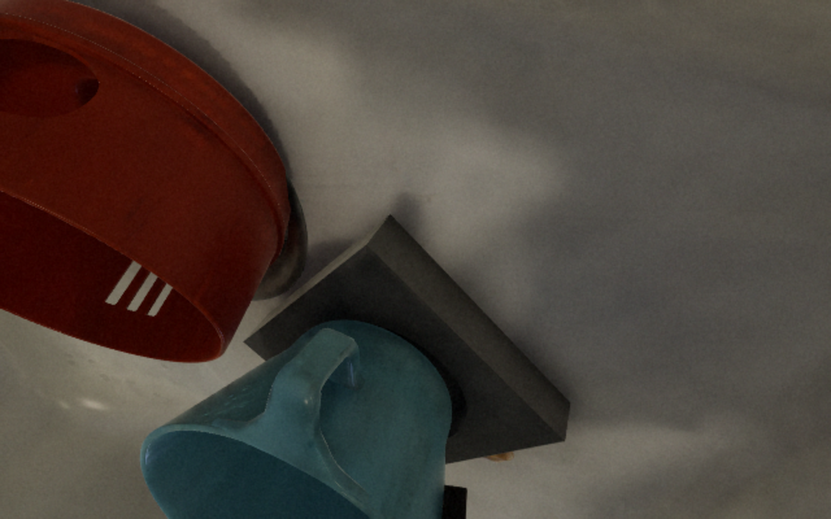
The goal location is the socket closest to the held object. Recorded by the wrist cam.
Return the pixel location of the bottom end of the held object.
(373, 384)
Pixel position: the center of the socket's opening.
(382, 386)
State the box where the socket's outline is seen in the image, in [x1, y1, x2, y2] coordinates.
[305, 320, 467, 441]
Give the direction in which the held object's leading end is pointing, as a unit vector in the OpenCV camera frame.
[0.35, -0.50, 0.79]
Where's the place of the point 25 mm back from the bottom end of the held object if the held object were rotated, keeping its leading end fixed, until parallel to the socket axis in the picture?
(343, 437)
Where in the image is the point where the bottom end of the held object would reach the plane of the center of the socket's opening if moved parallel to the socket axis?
(377, 376)
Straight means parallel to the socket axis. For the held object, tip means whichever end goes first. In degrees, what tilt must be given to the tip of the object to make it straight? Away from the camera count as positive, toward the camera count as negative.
-6°
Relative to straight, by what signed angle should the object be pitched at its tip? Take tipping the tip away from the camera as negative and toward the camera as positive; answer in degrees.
+6°
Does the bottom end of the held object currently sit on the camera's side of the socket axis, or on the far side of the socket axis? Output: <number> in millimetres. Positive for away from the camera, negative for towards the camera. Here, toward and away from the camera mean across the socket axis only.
-5.0
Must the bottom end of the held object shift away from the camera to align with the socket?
Yes
